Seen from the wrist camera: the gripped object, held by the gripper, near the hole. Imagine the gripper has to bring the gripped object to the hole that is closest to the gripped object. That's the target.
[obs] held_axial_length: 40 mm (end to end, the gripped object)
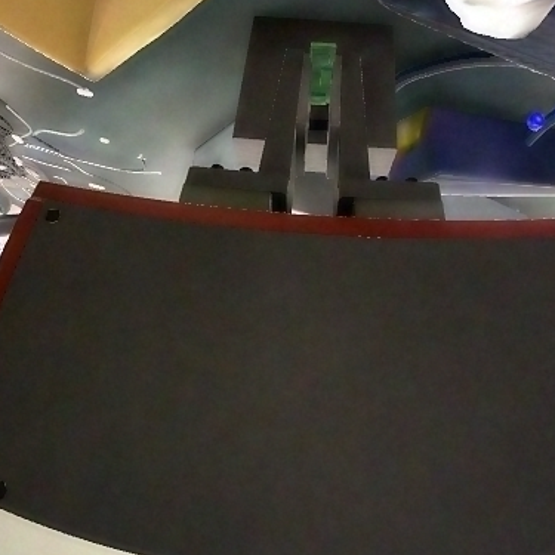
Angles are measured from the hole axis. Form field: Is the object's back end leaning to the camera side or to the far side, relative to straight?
The back end leans 3° to the camera side.
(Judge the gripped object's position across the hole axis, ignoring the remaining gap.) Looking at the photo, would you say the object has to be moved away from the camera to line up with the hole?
No
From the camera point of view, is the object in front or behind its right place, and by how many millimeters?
Behind, 1.7 mm
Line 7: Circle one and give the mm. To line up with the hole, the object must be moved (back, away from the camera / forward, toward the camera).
Forward, toward the camera, 1.7 mm
